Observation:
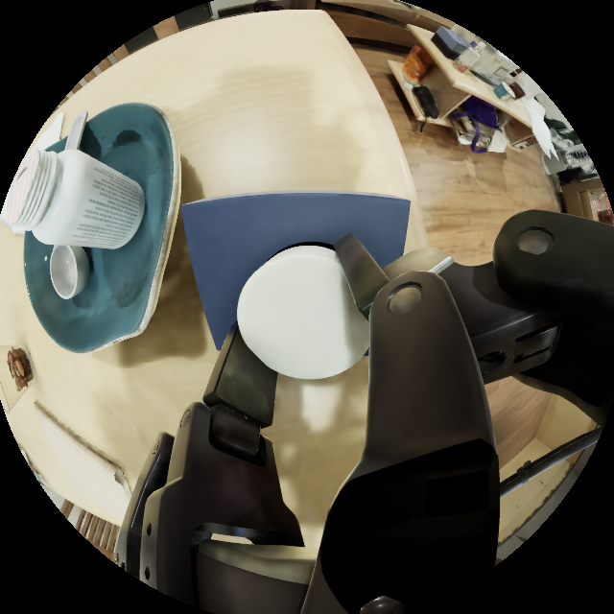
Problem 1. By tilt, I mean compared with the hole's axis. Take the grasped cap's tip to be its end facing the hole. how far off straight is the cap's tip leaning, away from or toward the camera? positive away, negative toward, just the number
+9°
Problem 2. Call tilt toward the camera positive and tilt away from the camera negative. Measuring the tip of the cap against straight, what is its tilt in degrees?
-9°
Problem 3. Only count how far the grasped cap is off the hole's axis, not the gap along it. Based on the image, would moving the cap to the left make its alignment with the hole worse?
Yes
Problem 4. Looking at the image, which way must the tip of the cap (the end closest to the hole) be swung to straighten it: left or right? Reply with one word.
left
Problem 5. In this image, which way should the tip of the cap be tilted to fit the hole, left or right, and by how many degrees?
Left, 4 degrees
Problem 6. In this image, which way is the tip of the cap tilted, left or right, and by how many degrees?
Right, 4 degrees
